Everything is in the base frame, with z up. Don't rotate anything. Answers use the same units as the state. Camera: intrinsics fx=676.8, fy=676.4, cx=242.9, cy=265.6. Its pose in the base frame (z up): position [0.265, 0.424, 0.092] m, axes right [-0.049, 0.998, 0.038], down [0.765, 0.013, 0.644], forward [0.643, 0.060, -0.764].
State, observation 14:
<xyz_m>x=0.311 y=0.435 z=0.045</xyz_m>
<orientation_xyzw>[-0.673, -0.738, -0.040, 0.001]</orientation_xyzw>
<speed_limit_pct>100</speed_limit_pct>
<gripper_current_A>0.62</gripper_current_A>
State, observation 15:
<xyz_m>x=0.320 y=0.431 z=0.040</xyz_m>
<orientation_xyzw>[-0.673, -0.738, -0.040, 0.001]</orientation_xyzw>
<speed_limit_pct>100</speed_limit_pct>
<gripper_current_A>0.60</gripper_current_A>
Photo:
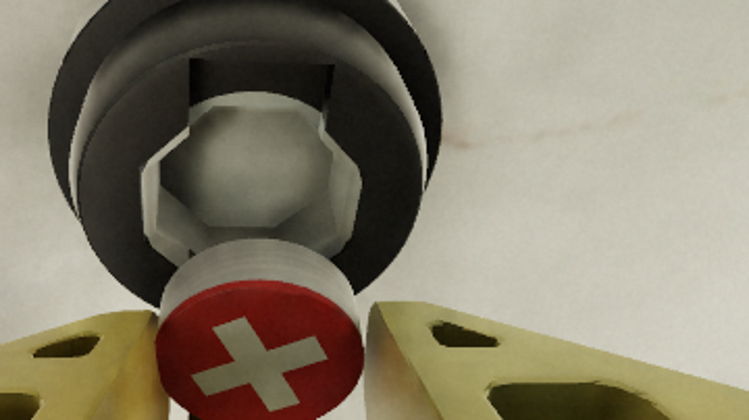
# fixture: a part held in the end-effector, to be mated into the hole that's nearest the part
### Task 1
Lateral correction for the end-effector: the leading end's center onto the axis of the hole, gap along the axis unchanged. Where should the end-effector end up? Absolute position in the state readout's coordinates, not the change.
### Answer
x=0.312 y=0.430 z=0.040
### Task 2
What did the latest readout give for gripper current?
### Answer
0.60 A
